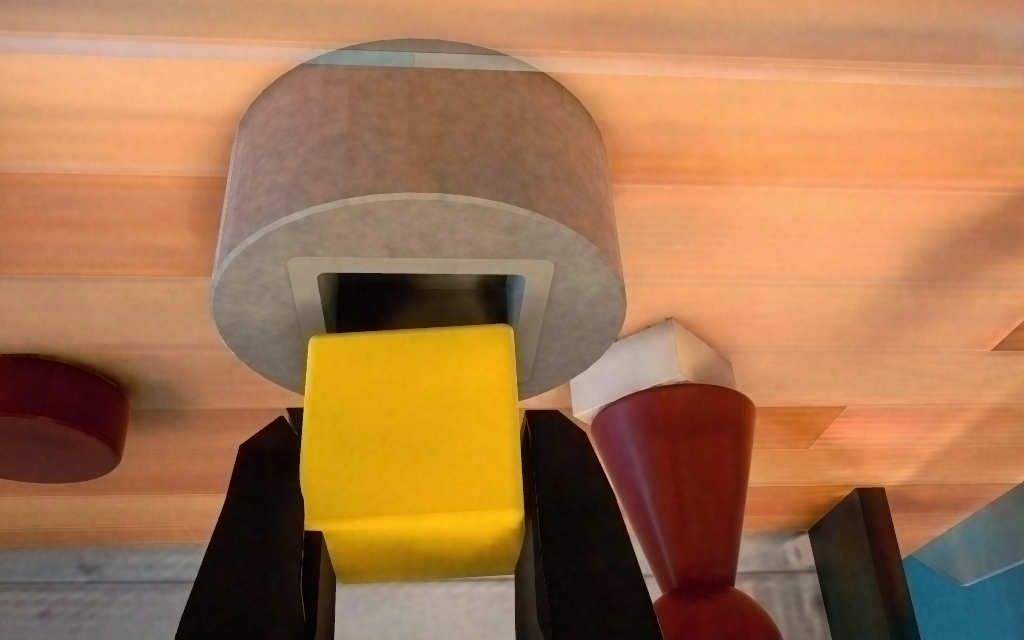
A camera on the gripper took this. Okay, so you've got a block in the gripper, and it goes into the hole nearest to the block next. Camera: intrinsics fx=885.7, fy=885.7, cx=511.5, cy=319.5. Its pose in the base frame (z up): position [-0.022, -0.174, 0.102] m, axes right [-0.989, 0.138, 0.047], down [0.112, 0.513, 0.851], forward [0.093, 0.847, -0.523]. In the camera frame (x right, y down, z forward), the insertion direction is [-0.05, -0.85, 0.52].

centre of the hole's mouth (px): [422, 327]
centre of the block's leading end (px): [422, 371]
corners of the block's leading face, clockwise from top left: [306, 331], [513, 319], [518, 405], [346, 415]
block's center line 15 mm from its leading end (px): [422, 461]
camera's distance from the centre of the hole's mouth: 14.1 cm
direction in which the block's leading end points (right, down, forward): [-0.05, -0.86, 0.50]
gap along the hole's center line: 6.3 mm
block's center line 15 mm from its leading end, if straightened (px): [421, 460]
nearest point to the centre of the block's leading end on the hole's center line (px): [422, 362]
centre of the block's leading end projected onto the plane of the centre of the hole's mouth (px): [422, 337]

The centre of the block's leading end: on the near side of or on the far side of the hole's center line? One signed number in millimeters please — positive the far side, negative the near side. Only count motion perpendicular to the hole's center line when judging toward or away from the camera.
3.0

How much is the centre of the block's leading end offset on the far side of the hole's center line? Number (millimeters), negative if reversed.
3.0

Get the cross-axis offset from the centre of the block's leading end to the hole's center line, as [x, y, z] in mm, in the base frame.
[-0.7, -2.9, 0.0]

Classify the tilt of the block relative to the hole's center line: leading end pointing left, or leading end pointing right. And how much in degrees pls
0°

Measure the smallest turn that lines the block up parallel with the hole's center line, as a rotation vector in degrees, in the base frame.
[2, 0, 0]

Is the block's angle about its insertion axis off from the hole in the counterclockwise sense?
Yes.

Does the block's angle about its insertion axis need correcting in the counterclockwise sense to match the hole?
No.

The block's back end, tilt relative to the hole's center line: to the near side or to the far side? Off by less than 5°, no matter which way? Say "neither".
neither

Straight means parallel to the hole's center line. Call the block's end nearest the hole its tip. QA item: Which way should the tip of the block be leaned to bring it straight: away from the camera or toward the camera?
The tip should be leaned 2° away from the camera.

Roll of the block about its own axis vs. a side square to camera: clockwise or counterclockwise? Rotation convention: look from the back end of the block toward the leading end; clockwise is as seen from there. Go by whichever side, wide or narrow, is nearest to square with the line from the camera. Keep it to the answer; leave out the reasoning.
counterclockwise
